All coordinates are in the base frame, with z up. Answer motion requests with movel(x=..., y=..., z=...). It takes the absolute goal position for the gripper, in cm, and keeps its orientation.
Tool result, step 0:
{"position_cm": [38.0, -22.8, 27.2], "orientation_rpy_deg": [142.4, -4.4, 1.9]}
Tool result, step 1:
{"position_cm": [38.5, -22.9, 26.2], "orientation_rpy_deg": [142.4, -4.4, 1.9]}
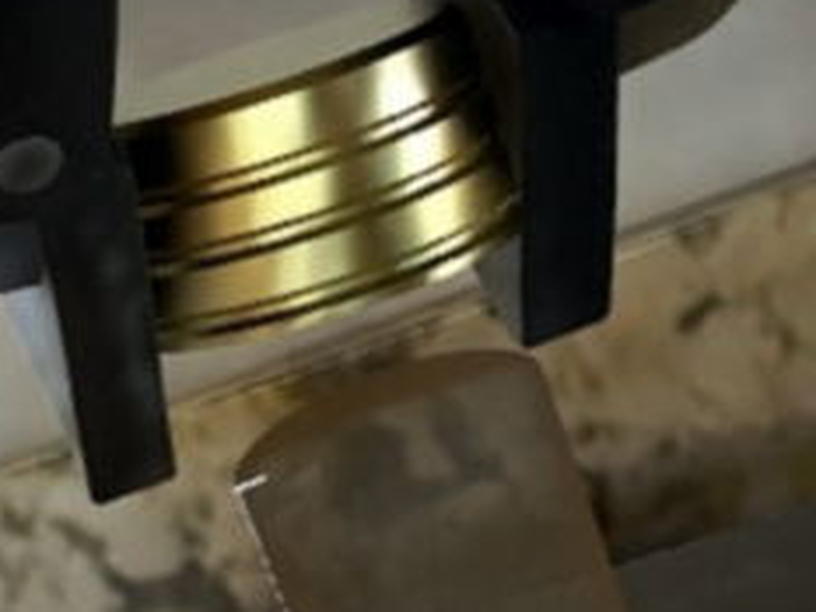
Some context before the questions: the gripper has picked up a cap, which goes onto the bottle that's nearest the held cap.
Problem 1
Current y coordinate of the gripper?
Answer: -22.9
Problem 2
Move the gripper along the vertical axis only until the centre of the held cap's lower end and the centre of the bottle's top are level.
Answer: movel(x=38.5, y=-22.9, z=25.0)
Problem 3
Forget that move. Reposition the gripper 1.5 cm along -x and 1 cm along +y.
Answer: movel(x=37.0, y=-21.9, z=26.2)
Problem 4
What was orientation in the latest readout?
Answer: [142.4, -4.4, 1.9]
